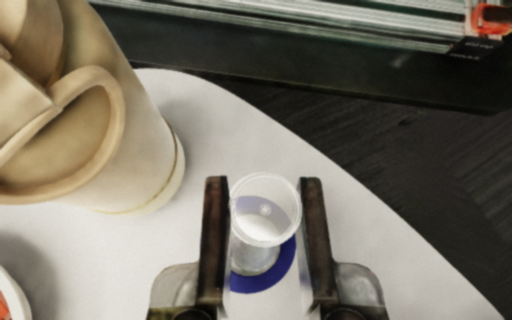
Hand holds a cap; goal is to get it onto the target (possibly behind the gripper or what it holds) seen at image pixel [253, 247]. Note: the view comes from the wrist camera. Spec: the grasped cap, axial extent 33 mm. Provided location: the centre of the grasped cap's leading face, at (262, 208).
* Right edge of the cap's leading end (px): (298, 209)
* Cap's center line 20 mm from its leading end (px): (263, 209)
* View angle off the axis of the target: 4°
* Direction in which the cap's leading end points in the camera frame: [-0.01, 0.14, 0.99]
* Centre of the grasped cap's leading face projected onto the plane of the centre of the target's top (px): (261, 209)
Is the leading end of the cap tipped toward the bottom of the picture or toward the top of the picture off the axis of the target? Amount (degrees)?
Up, 4°
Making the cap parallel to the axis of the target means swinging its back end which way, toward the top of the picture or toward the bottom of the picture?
Up
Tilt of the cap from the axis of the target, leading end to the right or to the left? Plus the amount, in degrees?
Right, 3°
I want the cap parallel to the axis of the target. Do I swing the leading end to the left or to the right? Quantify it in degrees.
Left, 3°
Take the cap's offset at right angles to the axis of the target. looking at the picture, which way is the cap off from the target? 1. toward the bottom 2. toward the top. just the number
2
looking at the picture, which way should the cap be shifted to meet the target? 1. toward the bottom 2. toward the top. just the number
1
